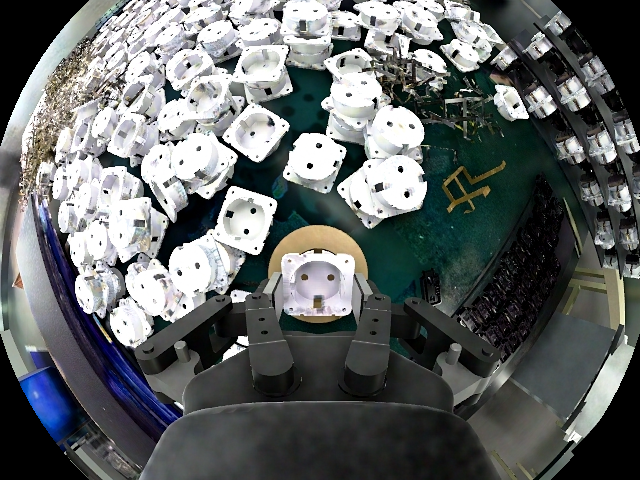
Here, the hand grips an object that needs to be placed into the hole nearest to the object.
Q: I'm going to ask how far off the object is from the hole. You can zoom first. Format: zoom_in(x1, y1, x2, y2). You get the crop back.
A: zoom_in(260, 220, 380, 340)
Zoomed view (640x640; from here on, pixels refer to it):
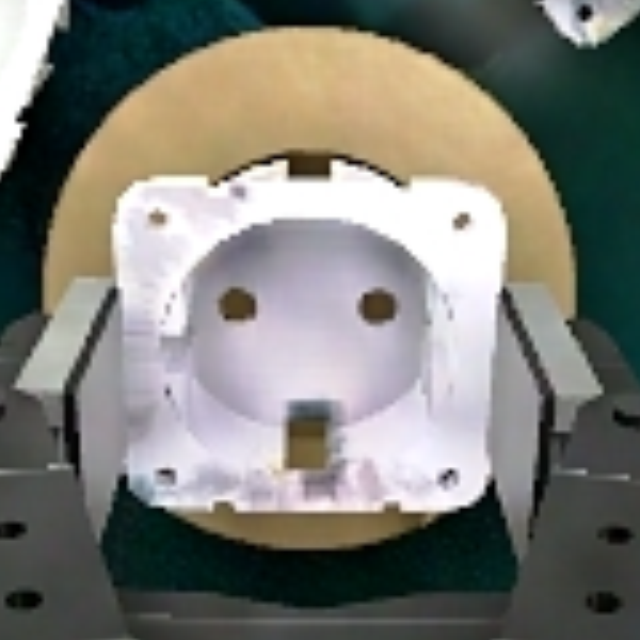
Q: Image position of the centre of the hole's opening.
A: (308, 298)
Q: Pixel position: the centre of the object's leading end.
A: (307, 303)
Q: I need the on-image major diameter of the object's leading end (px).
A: 298 px
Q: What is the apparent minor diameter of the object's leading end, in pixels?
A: 275 px
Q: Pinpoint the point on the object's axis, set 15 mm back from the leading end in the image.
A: (308, 346)
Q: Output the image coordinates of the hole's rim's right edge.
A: (456, 297)
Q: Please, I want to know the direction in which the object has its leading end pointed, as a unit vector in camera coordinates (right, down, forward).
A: [-0.01, -0.21, 0.98]
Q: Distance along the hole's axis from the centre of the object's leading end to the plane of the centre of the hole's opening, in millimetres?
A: Unclear when looking along the axis: about 0 to 17 mm. A look from the side would settle it.
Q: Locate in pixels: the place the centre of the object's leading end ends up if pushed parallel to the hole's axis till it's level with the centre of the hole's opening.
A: (308, 296)
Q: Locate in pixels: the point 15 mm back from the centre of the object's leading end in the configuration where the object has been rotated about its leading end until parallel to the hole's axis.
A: (306, 323)
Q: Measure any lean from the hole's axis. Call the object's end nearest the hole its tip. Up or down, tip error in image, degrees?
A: Up 12°
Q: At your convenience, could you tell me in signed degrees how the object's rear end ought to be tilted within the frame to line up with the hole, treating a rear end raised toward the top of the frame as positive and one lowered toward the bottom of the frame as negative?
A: +12°
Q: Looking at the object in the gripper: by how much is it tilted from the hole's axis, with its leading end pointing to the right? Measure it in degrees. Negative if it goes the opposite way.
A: -1
